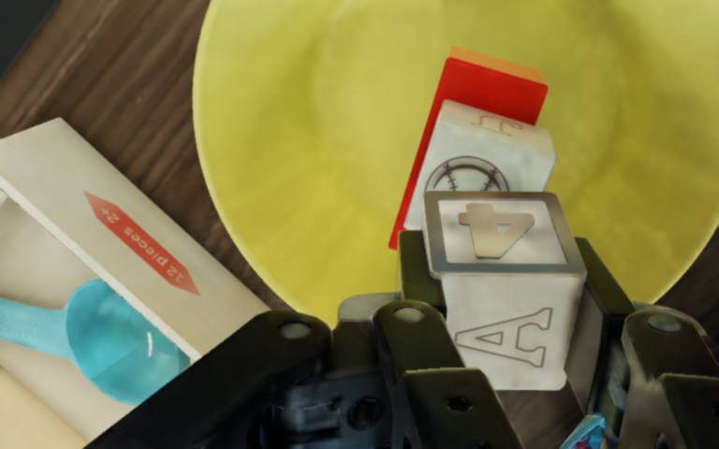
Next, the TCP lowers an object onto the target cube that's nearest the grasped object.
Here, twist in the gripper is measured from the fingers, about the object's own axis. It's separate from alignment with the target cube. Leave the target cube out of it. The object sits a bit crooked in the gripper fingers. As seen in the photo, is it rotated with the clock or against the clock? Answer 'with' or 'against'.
against
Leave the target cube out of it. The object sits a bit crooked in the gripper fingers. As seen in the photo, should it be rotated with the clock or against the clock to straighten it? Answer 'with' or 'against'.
with
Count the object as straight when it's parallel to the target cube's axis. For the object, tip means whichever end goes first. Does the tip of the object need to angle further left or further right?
Further right
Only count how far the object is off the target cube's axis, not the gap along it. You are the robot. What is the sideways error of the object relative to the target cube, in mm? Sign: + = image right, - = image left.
+2.3 mm
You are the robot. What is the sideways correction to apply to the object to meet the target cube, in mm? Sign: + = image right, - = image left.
-2.3 mm
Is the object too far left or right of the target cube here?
right
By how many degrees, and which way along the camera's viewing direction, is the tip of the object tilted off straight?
13.1° toward the camera
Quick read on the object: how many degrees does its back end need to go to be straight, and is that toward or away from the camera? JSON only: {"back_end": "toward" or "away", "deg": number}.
{"back_end": "toward", "deg": 13.1}
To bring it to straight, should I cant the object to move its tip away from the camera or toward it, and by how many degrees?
Tip away from the camera, 13.1°
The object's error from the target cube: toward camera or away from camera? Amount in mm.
Away from camera, 7.5 mm.
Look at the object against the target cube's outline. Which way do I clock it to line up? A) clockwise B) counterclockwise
A
